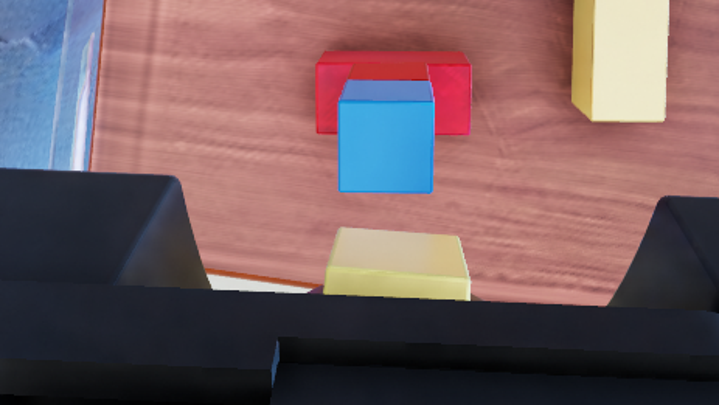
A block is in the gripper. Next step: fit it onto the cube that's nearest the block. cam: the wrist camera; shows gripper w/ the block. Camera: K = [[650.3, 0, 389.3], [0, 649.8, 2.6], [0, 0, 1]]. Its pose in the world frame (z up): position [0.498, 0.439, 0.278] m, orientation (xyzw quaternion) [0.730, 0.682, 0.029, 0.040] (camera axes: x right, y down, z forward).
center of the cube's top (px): [385, 147]
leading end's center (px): [393, 289]
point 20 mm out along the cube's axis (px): [384, 171]
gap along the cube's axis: 36 mm
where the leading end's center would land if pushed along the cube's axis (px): [394, 225]
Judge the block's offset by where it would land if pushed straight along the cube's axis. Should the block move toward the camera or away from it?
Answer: toward
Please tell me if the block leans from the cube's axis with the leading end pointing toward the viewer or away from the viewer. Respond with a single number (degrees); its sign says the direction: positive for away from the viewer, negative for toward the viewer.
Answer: 9
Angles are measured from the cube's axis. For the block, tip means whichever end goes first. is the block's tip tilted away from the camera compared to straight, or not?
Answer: yes
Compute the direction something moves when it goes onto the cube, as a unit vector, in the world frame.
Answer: [0.00, 0.00, -1.00]
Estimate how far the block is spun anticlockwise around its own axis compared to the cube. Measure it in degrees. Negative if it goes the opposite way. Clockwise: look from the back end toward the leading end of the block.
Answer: -3
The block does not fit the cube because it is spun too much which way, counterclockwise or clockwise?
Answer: clockwise
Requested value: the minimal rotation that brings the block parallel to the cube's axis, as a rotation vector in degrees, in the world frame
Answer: [1, 9, 0]
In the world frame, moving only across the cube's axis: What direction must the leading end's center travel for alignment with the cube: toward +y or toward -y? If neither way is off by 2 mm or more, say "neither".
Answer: neither
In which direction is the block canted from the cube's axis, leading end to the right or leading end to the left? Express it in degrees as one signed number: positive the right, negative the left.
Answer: 0
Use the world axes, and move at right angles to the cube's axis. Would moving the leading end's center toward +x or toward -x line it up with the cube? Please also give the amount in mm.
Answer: 24 mm -x
